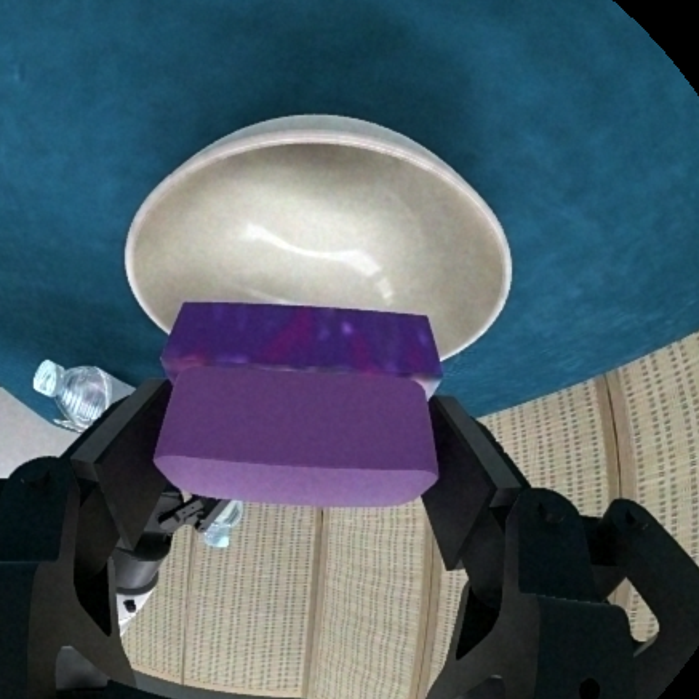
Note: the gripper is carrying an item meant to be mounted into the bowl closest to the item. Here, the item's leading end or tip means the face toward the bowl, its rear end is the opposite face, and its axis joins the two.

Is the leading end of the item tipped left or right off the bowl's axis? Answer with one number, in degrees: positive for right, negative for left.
-1.0
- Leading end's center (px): (303, 348)
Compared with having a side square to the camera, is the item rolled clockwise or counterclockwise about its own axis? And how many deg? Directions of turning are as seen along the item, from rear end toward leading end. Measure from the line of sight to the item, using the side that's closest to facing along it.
0.1 deg clockwise
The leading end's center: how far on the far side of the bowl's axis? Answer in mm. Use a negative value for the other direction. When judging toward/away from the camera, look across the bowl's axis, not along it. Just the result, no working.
-5.5
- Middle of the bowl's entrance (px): (315, 312)
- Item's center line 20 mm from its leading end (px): (299, 412)
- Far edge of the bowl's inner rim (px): (309, 379)
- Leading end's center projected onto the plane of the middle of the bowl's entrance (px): (306, 301)
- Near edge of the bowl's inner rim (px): (329, 143)
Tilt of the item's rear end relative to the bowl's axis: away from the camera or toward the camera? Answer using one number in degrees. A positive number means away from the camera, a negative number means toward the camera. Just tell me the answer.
-14.8
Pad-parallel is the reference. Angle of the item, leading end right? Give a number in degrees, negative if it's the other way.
-0.3
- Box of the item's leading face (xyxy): [181, 301, 429, 387]
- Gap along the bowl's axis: 15.5 mm
